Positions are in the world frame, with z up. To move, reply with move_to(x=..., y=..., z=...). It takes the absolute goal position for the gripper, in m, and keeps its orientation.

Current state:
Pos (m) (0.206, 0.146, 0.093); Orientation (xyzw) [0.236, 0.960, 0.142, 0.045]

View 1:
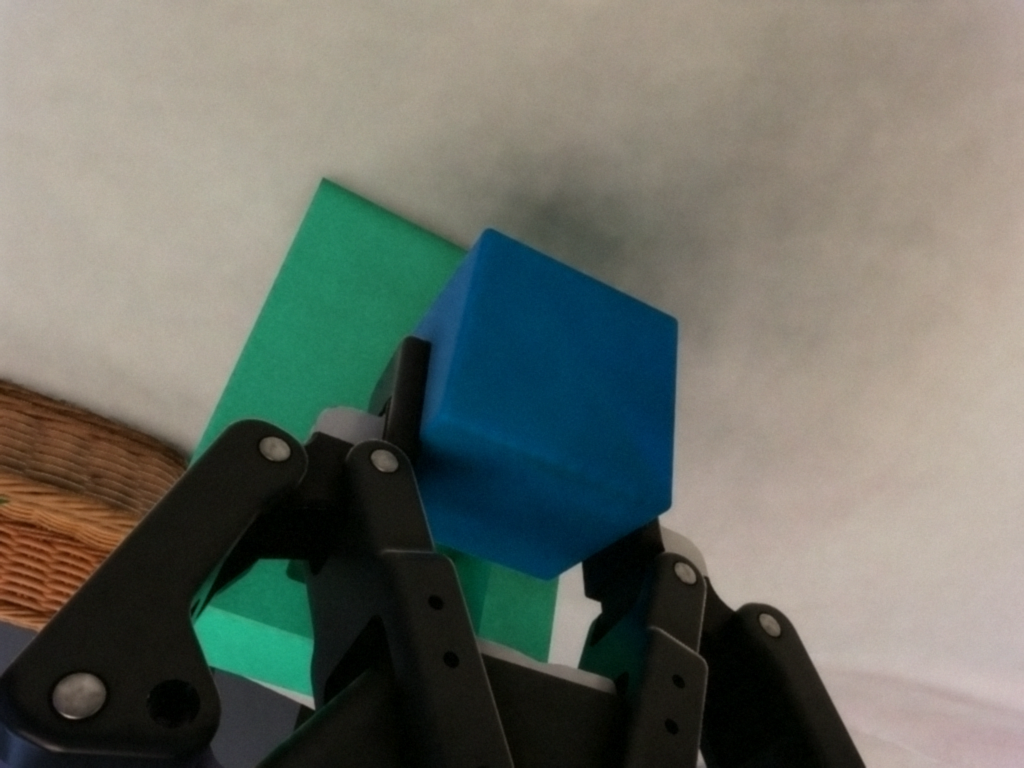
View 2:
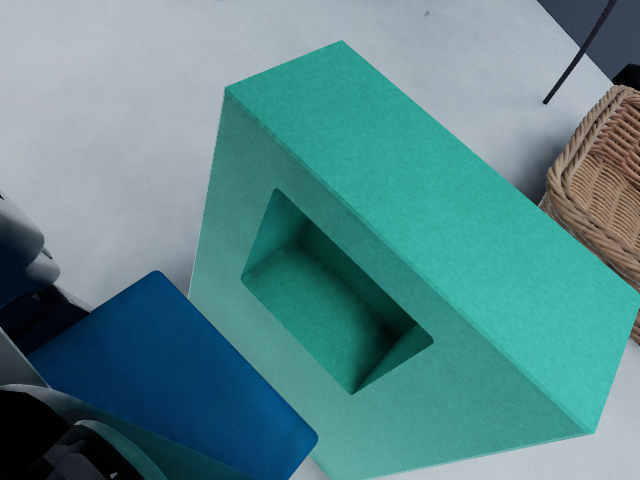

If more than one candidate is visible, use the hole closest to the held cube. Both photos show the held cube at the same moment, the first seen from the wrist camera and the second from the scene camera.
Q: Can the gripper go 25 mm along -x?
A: move_to(x=0.181, y=0.146, z=0.093)
